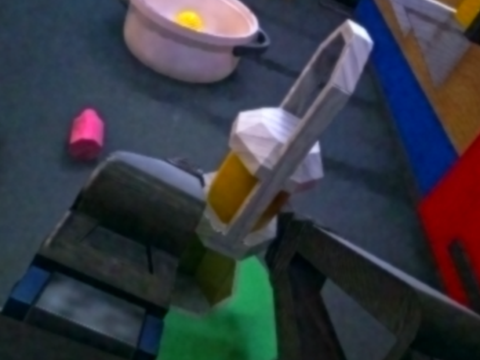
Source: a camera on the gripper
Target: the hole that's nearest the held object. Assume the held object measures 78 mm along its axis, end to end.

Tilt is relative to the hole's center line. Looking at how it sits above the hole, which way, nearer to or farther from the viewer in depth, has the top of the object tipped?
Away from the viewer
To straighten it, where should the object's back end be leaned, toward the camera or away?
It should be leaned toward the camera.
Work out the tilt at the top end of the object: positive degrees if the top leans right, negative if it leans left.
+5°
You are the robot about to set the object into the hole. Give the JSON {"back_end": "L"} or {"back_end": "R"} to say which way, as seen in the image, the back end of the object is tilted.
{"back_end": "R"}
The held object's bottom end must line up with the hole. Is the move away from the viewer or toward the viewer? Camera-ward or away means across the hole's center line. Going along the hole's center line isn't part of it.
Away
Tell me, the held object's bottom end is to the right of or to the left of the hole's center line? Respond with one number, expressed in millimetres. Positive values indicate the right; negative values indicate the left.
5
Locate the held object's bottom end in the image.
(227, 219)
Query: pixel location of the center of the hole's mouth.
(190, 263)
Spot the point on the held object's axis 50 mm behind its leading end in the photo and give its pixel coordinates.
(304, 109)
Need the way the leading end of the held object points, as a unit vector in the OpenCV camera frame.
[-0.49, 0.78, 0.40]
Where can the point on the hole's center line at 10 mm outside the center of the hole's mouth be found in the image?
(198, 246)
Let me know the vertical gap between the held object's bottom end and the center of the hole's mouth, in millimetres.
30 mm
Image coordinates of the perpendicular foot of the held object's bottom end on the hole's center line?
(216, 211)
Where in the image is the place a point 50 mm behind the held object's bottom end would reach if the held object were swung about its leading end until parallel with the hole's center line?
(288, 107)
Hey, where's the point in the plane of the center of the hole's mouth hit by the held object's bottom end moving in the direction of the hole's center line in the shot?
(199, 270)
